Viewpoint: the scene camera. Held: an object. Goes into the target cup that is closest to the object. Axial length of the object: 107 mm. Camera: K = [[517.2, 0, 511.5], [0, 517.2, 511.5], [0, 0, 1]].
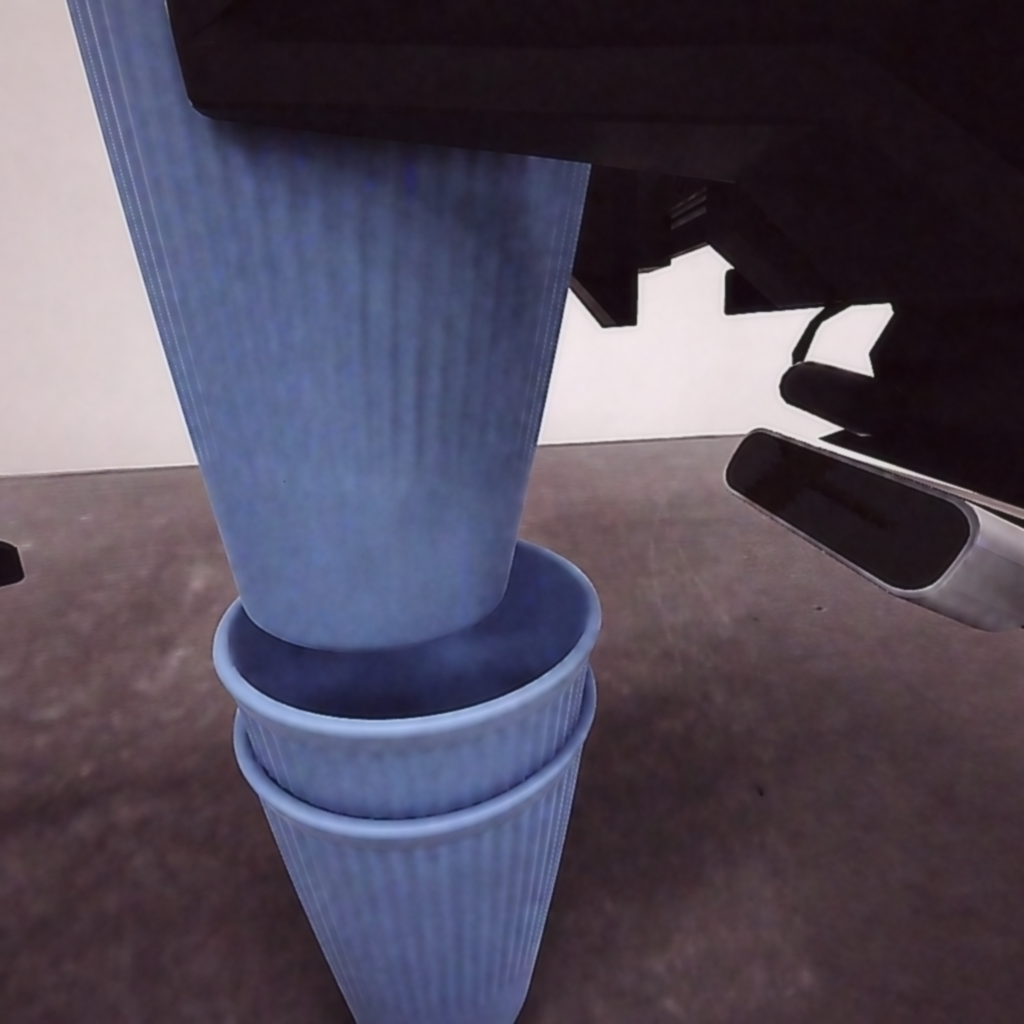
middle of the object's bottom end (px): (382, 581)
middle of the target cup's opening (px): (417, 596)
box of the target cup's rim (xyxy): [228, 532, 587, 717]
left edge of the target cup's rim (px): (232, 617)
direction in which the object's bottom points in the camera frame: [-0.06, 0.94, 0.33]
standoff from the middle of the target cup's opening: 4.2 mm
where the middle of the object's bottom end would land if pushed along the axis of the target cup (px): (383, 598)
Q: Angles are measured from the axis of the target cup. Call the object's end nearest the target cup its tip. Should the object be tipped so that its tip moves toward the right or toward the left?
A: Its tip should move toward the right.
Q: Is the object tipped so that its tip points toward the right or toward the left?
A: Its tip points toward the left.
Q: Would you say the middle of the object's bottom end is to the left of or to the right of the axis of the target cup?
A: left
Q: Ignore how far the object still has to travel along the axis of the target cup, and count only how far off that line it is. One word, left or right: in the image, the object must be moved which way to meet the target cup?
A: right
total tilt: 3°
